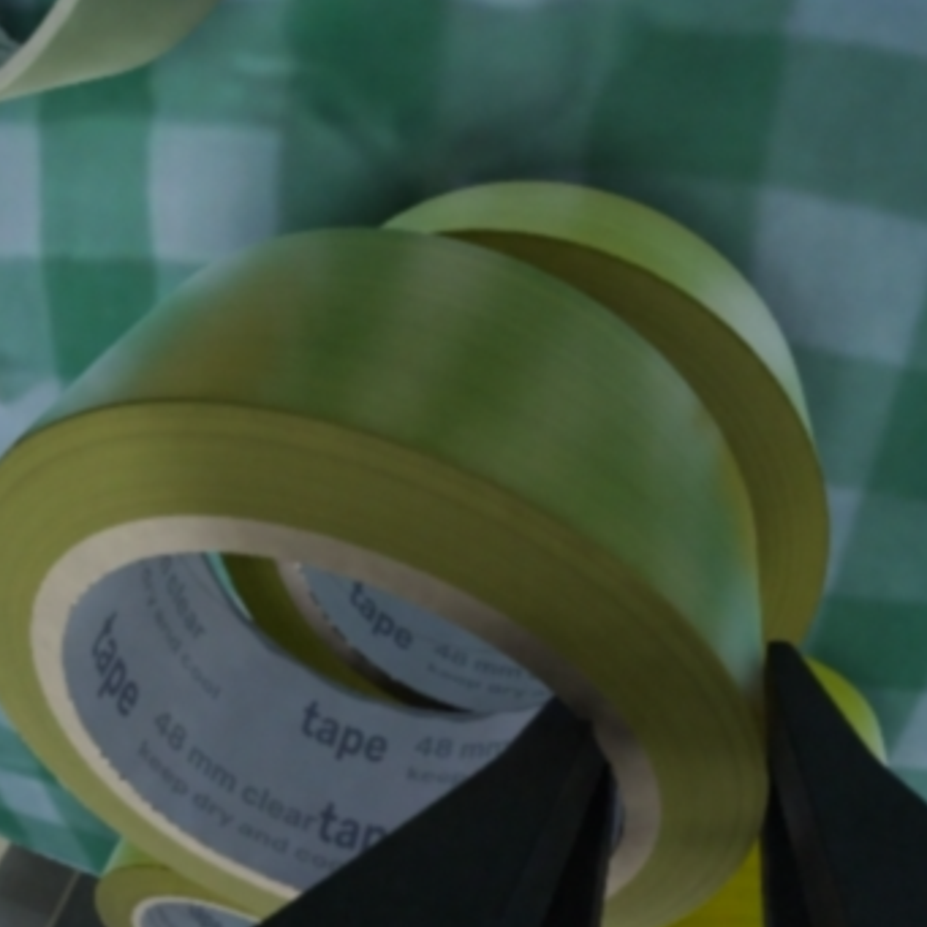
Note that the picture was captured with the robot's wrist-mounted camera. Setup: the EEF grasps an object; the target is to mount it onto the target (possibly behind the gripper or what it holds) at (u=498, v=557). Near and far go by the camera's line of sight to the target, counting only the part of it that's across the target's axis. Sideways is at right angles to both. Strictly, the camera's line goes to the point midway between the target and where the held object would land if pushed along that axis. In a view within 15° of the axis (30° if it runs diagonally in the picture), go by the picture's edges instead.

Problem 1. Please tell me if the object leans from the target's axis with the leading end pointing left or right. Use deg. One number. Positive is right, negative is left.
-2

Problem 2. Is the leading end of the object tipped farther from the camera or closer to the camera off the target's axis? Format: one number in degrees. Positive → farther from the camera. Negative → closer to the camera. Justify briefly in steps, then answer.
If it were straight, the object would be seen about 39° from end-on
It's seen about 45° from end-on
Its tail end leans 45 - 39 = 6° farther from the camera, so its leading end points closer to the camera
Answer: -6

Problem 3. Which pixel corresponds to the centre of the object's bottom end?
x=407, y=556

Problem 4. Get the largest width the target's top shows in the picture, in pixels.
639 px

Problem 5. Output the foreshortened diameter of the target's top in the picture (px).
528 px

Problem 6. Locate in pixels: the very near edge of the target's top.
x=639, y=264

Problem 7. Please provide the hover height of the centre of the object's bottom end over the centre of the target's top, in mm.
9.3 mm

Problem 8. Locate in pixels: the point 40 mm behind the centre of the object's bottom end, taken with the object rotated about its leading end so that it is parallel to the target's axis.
x=324, y=738

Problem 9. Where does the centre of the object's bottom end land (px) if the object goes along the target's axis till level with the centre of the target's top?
x=422, y=525

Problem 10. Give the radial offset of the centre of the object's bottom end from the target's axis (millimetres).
14.0 mm
